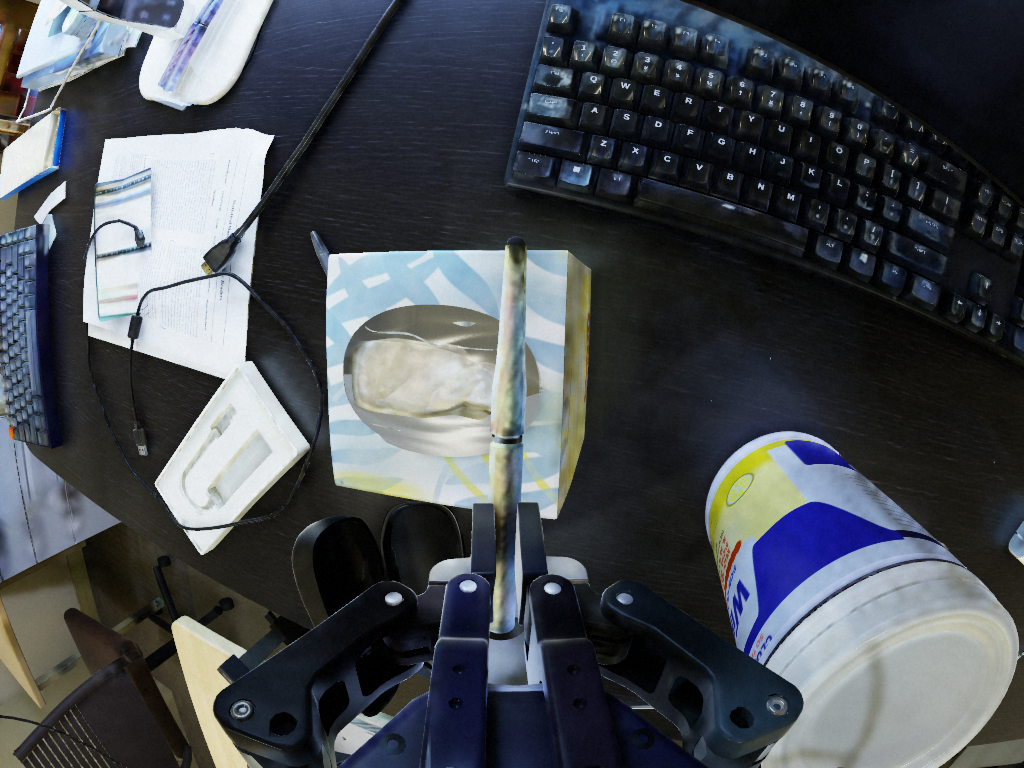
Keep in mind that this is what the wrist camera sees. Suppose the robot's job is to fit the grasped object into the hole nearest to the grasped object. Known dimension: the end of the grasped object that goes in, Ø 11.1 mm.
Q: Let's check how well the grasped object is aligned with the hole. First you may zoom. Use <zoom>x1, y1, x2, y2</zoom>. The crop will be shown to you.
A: <zoom>420, 540, 570, 690</zoom>
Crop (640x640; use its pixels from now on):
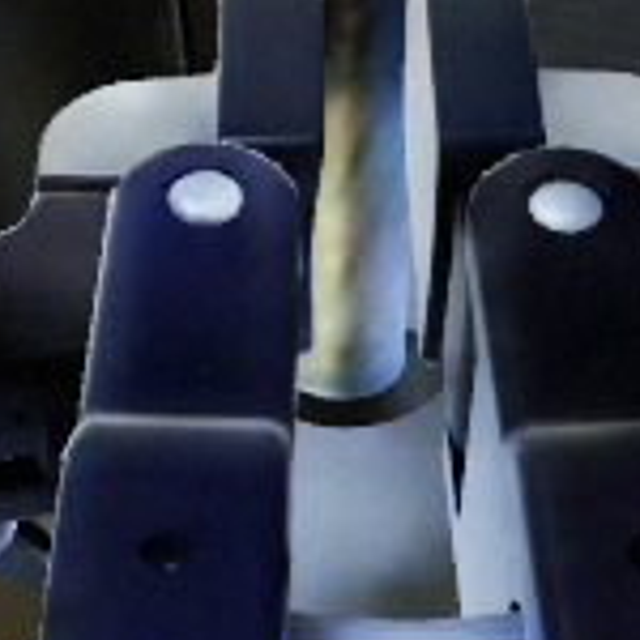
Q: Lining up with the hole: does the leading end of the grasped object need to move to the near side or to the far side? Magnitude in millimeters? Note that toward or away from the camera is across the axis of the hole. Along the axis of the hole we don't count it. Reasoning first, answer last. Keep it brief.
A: Leading end at (340, 370), hole at (360, 375)
Gap along the axis ≈ 1.1 mm
Pushed straight in, it lands at (341, 379)
Its miss has a component of 1.6 px to the near side
Scale that way ≈ 6.29 px/mm
Offset = 1.6 / 6.29 = 0.3 mm
=> Far side, 0.3 mm
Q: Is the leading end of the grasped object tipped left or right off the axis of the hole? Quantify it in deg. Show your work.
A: Leading end at (340, 370)
30 mm back along its center line: (351, 80)
If it were straight, that would be at (289, 81)
The difference has a component of 61.2 px right
At about 12.1 px/mm, that's 61.2 / 12.1 = 5.1 mm
Its tail end leans asin(5.1 / 30) = 10° that way, so its leading end points left
=> Left, 10°
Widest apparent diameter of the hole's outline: 181 px
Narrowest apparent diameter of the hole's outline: 101 px
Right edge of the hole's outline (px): (449, 360)
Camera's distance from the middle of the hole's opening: 19.8 cm
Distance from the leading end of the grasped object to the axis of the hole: 1.7 mm
